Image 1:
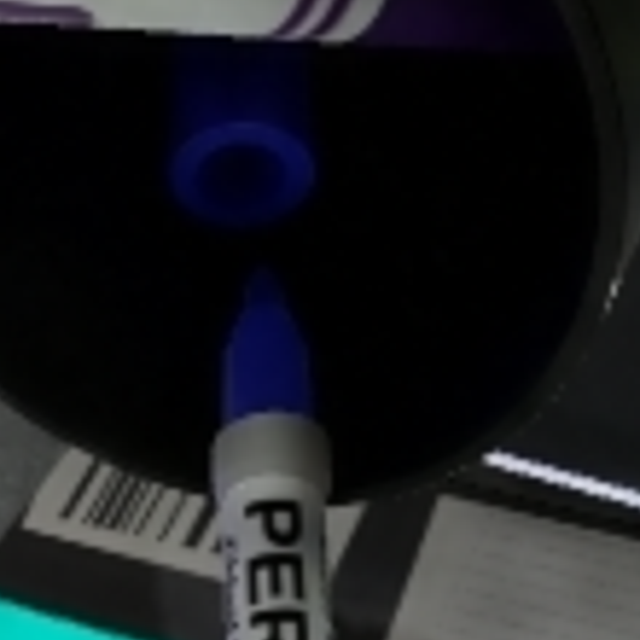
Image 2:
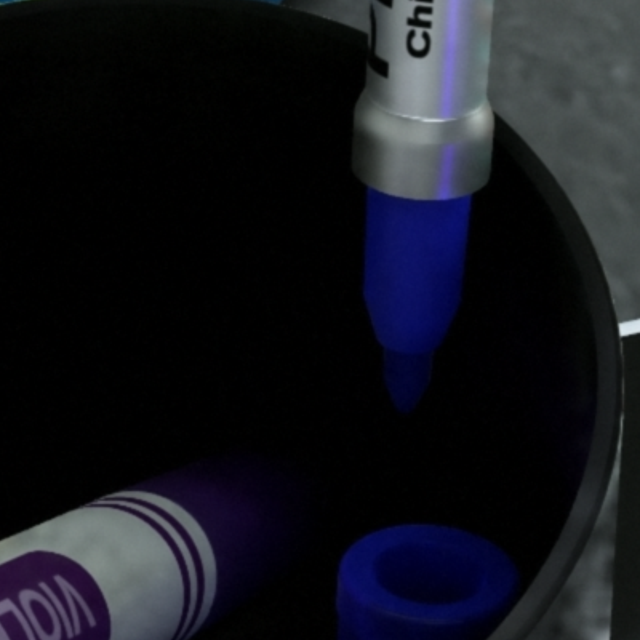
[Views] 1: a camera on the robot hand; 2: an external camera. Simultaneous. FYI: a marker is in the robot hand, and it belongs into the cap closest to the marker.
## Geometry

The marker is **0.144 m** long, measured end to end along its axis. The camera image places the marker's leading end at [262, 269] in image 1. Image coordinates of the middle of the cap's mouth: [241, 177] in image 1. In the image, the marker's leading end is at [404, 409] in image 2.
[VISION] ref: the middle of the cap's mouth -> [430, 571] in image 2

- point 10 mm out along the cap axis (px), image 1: [242, 248]
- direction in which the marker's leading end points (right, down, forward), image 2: [-0.09, 0.87, 0.48]
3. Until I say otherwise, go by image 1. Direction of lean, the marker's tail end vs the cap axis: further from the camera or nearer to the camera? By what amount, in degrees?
0°
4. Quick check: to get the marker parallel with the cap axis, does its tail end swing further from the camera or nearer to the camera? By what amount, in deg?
0°
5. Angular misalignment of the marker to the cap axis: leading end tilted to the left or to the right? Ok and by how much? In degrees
1° left
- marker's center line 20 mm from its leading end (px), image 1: [269, 424]
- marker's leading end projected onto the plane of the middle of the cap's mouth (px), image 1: [259, 156]
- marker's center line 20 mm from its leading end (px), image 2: [418, 201]
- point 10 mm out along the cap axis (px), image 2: [438, 475]
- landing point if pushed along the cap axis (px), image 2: [391, 562]
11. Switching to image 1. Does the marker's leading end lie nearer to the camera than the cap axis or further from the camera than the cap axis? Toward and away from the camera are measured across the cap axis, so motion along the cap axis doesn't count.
nearer
